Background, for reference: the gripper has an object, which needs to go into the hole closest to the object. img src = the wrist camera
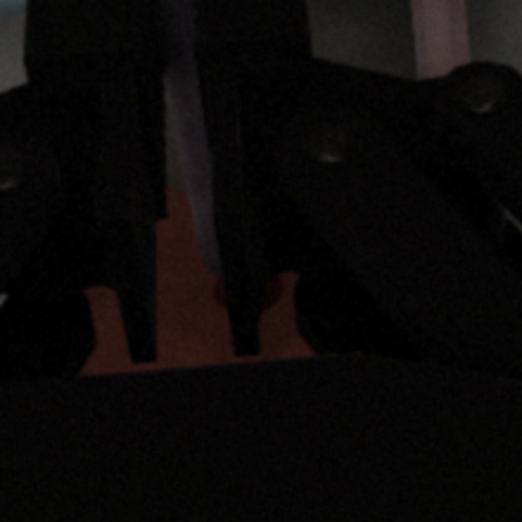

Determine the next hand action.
Swing the object's back end 12 deg away from the camera, pivoting on its leading end. Shift the object 2.1 mm right and 2.0 mm toward the camera. Then push it straight in.

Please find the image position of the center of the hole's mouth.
(248, 288)

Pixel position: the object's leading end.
(222, 265)

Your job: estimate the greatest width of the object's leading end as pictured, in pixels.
38 px

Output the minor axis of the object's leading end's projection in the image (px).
32 px

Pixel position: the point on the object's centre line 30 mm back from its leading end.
(189, 69)

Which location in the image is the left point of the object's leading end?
(203, 268)

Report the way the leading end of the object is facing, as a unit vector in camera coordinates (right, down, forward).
[0.09, 0.64, 0.76]

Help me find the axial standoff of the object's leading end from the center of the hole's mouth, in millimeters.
1.5 mm

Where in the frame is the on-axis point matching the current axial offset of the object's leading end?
(246, 277)

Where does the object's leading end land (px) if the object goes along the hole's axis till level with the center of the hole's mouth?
(224, 276)

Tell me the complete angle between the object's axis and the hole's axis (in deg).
12 deg

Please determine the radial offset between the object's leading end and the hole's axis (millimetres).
2.9 mm
